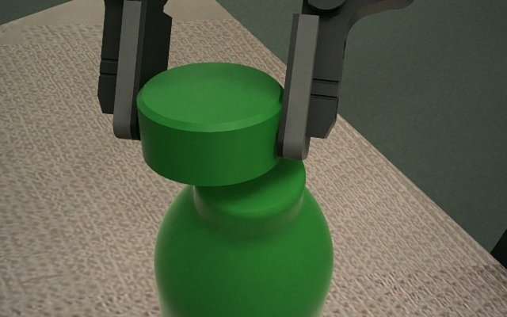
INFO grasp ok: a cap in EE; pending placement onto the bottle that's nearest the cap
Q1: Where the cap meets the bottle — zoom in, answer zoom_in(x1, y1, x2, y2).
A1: zoom_in(70, 7, 380, 317)
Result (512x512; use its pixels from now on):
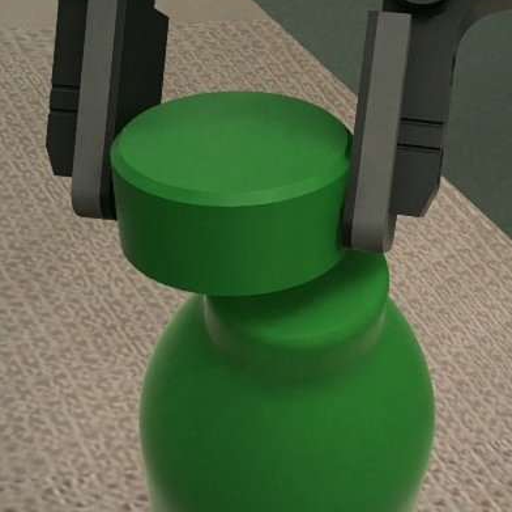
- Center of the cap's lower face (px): [236, 228]
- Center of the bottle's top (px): [297, 264]
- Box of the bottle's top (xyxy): [206, 197, 388, 340]
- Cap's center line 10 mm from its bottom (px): [235, 177]
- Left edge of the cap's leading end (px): [120, 229]
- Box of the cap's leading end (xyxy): [120, 173, 352, 296]
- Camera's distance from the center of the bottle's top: 18.0 cm
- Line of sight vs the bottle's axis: 39°
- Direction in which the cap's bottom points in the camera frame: [-0.01, 0.84, 0.54]
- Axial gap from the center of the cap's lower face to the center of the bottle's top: 10.0 mm
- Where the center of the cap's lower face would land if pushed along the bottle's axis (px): [237, 265]
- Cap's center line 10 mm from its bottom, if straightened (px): [236, 189]
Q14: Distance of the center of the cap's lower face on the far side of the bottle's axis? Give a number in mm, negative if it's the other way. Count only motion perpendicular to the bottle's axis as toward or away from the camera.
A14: -0.5
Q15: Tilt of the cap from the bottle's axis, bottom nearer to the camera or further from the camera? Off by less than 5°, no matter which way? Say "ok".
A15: Nearer
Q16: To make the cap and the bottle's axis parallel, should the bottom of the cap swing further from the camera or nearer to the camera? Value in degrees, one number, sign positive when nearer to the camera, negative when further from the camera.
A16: -18
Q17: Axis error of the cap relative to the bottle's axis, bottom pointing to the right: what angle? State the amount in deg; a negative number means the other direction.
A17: 2
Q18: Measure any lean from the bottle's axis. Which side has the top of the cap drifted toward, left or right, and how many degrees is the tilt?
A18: Left, 2°
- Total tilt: 18°
